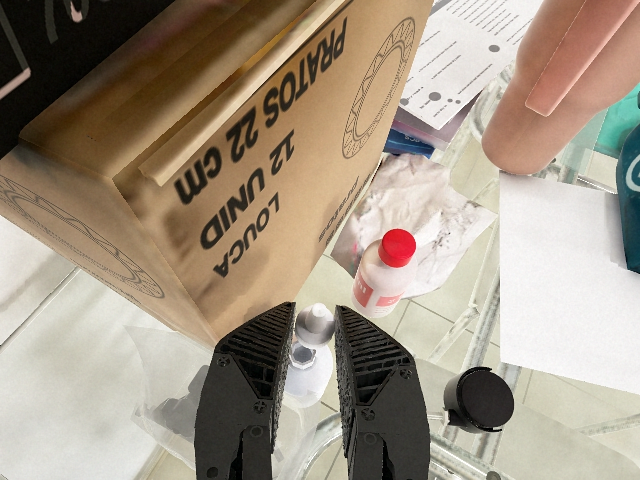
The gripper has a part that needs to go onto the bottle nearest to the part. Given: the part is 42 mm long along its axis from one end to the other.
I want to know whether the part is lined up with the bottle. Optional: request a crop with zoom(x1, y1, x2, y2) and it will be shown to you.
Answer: zoom(260, 260, 390, 390)
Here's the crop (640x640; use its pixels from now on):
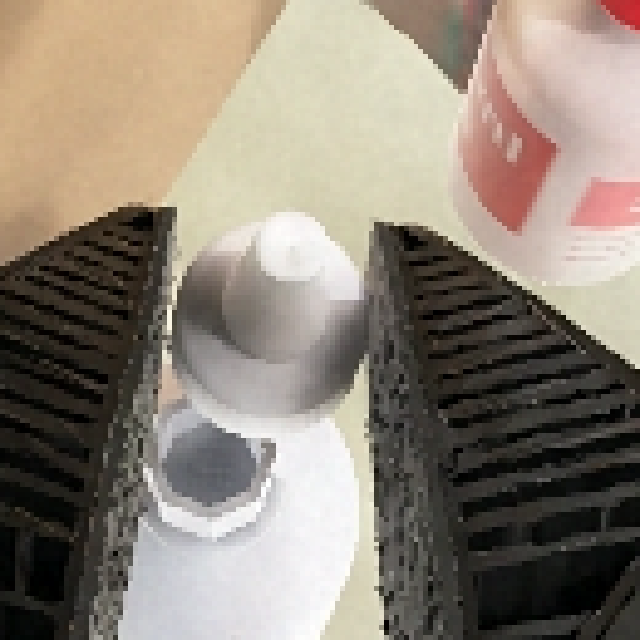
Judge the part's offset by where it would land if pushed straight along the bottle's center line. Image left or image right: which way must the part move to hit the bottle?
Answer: Image left
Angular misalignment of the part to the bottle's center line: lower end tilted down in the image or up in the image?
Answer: up
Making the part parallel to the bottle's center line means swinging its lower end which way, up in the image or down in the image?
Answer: down
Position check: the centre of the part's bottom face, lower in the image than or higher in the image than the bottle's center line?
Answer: higher
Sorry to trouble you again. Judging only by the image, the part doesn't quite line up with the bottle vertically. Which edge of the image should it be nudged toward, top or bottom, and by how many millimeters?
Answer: Bottom, 6 mm
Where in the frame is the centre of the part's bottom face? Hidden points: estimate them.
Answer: [265, 342]
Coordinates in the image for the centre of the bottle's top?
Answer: [210, 452]
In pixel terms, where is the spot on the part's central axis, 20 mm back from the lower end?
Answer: [276, 301]
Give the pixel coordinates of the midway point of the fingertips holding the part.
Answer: [272, 244]
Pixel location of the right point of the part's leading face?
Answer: [361, 343]
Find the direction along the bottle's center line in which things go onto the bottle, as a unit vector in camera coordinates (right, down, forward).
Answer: [-0.05, 0.47, 0.88]
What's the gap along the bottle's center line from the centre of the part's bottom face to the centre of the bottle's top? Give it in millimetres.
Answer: Hard to tell when looking along the axis: roughly 6 to 30 mm. A side view would settle it.
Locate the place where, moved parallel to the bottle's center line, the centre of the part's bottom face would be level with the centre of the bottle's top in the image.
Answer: [258, 402]
